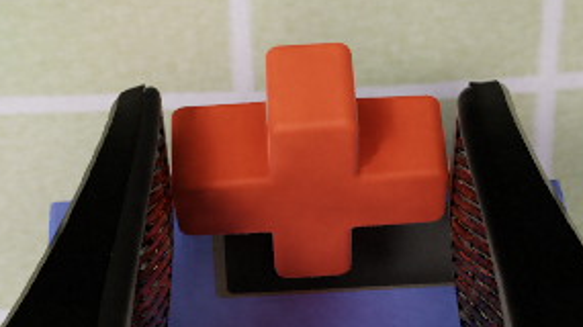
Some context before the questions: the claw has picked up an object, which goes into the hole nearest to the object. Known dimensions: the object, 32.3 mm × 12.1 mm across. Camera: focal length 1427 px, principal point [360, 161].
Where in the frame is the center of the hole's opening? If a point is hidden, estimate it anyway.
[352, 248]
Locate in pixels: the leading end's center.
[310, 239]
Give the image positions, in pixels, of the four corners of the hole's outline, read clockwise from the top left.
[222, 216], [469, 204], [485, 280], [227, 294]
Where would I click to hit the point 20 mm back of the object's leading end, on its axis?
[311, 150]
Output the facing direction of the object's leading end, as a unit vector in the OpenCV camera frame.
[-0.03, 0.57, 0.82]
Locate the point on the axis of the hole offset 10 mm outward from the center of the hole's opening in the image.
[356, 197]
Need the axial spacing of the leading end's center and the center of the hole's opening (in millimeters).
1
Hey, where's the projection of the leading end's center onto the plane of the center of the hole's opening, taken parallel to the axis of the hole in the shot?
[310, 246]
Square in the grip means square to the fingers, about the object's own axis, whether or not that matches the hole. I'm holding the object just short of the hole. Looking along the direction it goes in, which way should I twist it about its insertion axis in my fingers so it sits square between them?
Clockwise
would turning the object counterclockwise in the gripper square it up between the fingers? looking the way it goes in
no
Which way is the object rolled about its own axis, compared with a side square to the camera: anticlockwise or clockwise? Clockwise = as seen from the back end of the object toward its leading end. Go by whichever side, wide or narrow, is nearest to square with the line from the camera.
anticlockwise
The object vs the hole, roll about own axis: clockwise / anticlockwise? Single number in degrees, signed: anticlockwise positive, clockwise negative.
-1
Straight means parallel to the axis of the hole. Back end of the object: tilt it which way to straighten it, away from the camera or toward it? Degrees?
Away from the camera, 8°
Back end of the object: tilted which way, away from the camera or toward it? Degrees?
Toward the camera, 8°
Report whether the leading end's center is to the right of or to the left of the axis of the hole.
left
